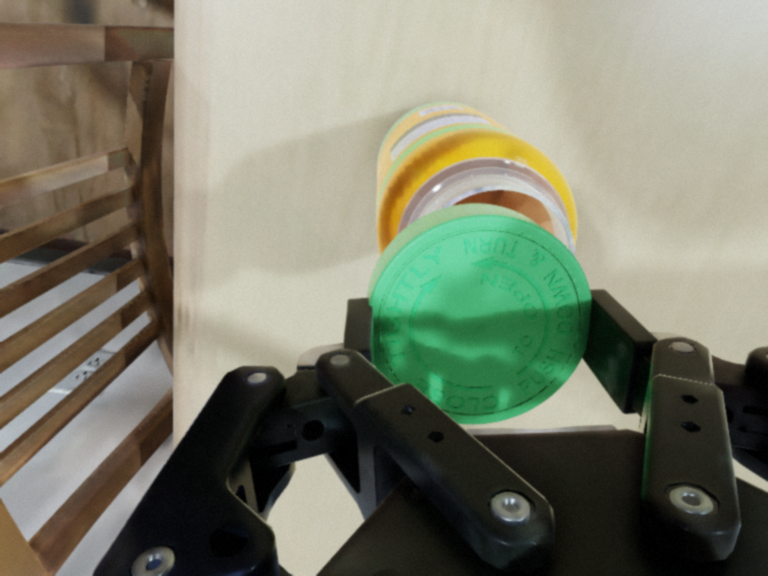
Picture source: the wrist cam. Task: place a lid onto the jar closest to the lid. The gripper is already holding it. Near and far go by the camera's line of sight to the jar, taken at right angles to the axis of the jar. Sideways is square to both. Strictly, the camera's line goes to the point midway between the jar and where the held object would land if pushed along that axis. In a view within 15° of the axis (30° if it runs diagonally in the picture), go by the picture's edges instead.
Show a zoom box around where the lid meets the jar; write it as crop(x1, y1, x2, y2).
crop(338, 50, 768, 480)
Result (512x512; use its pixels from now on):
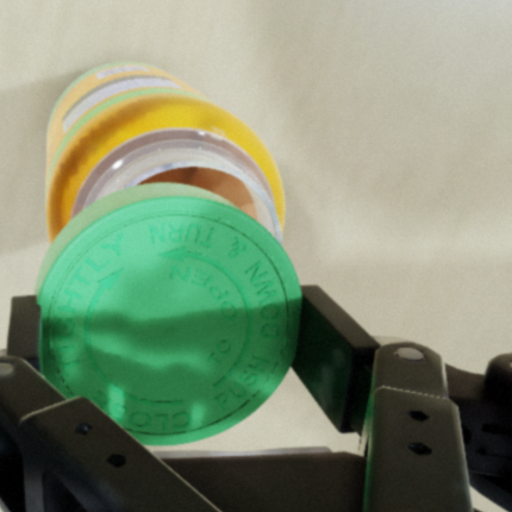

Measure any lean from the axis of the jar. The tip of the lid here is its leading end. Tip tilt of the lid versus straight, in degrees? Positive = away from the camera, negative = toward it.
+6°

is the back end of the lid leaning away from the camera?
no

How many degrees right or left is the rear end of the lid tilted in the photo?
4° right.

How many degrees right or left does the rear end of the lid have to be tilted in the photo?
4° left.
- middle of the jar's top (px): (185, 256)
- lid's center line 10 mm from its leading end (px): (162, 318)
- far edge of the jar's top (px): (215, 333)
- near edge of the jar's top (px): (151, 169)
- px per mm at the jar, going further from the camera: 2.8
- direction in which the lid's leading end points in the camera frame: [-0.02, -0.32, 0.95]
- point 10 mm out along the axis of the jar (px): (191, 269)
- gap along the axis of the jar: 25 mm
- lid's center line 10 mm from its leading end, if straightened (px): (161, 322)
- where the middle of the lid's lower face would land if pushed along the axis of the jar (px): (144, 269)
